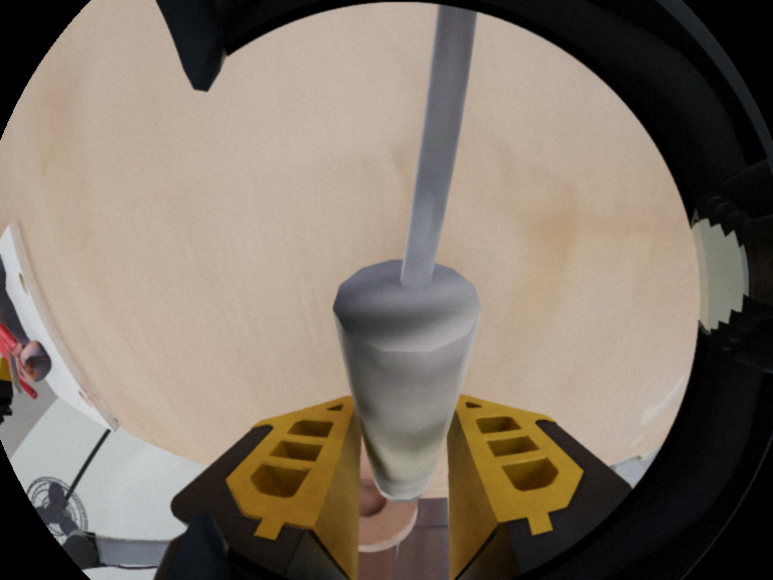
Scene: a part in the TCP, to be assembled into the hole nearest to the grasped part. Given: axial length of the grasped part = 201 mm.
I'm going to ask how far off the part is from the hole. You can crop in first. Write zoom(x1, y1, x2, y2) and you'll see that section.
zoom(290, 220, 580, 510)
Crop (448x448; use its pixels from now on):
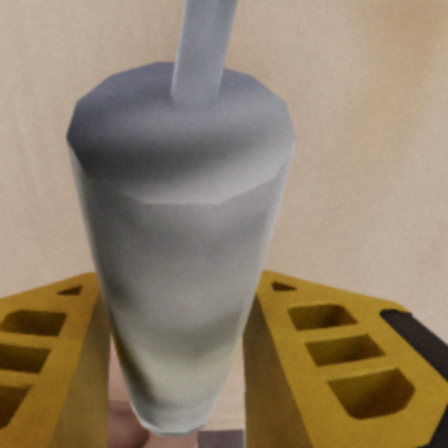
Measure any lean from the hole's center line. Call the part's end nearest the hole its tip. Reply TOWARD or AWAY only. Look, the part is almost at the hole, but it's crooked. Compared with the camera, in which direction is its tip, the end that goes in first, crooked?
AWAY
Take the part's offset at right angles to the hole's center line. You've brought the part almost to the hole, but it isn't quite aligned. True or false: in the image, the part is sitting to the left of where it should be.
False
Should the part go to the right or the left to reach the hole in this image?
The left
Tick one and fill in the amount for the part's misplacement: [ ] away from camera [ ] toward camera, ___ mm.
Toward camera, 9 mm
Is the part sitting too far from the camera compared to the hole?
No
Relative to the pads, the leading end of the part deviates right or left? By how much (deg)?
1 degree left
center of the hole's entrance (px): (115, 429)
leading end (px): (174, 399)
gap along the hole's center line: 37 mm
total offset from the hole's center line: 24 mm
